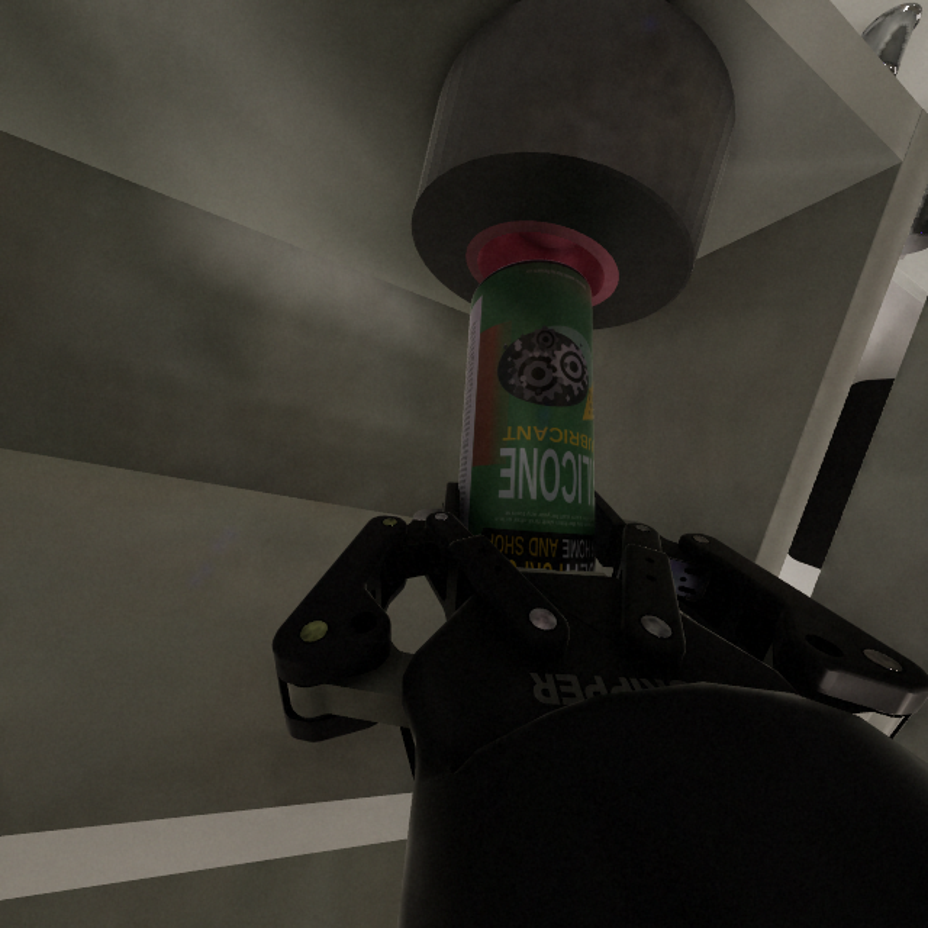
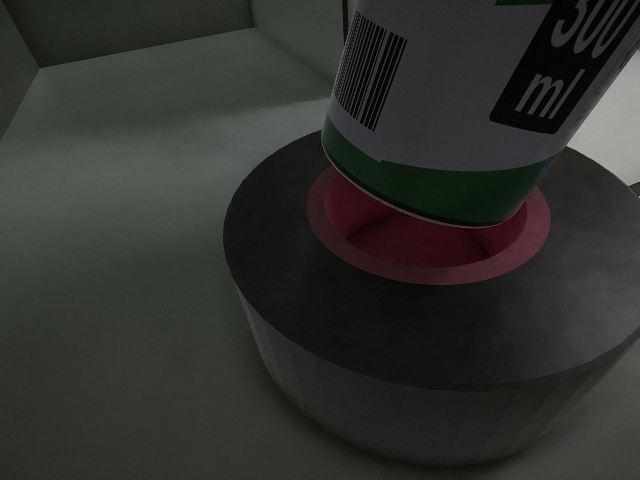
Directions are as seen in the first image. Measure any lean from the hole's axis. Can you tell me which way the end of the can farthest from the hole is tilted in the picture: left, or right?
Right
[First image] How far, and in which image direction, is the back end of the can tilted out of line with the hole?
12.0° to the right
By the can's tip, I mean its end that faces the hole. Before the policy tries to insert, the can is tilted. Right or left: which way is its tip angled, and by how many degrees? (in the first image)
Left, 12.0 degrees
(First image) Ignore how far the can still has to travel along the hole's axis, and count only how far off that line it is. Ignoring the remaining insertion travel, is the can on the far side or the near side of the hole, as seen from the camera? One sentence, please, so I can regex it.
It is on the far side.
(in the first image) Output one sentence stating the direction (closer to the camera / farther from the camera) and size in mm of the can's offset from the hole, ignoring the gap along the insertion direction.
The can is 4.0 mm farther from the camera.
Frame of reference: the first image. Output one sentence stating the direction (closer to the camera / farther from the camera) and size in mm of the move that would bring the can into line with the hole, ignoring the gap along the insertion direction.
Move it 4.0 mm closer to the camera.
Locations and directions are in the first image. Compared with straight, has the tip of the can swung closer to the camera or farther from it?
farther
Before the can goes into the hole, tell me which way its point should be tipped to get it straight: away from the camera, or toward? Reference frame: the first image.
Toward
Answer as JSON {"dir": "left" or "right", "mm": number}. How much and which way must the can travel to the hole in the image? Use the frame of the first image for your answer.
{"dir": "right", "mm": 0.8}
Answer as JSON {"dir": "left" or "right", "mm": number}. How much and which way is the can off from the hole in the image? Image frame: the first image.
{"dir": "left", "mm": 0.8}
